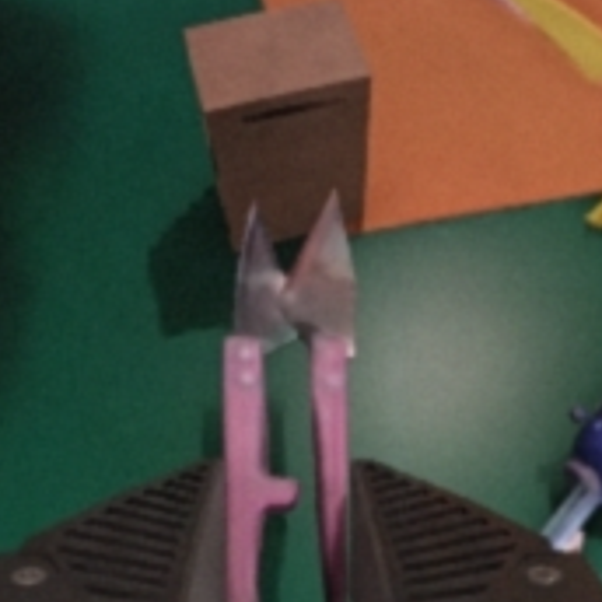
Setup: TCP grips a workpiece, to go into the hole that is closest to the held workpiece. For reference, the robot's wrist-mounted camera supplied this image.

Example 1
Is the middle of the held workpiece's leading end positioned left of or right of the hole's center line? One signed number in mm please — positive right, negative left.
-6

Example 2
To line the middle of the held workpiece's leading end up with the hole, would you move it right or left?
Right

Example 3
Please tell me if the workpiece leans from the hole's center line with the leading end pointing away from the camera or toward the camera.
Away

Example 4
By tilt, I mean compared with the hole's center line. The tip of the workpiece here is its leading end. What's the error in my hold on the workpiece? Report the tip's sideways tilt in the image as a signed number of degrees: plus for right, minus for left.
13°

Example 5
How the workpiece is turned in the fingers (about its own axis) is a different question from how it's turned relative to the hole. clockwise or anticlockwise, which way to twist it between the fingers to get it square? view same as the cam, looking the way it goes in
clockwise

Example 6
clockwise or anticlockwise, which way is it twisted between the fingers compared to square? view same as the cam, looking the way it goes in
anticlockwise

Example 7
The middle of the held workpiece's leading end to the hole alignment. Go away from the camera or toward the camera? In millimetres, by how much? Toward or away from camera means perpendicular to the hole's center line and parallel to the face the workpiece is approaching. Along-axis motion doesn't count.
Toward, 1 mm

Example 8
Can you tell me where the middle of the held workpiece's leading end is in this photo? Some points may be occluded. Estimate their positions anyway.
(294, 191)

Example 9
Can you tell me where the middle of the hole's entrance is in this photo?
(293, 109)

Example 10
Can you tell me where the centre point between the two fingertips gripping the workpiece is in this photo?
(287, 529)

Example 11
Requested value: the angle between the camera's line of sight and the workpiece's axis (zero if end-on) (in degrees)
49°

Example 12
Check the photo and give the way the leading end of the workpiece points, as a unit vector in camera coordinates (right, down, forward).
[-0.04, -0.85, 0.52]

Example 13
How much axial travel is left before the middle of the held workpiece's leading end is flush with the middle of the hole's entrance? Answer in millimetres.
24 mm

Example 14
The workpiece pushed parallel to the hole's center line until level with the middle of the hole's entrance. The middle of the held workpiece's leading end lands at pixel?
(271, 117)

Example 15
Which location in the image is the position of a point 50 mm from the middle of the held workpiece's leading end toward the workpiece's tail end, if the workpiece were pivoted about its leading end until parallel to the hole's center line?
(352, 377)

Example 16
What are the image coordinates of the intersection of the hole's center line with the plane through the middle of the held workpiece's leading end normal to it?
(318, 182)
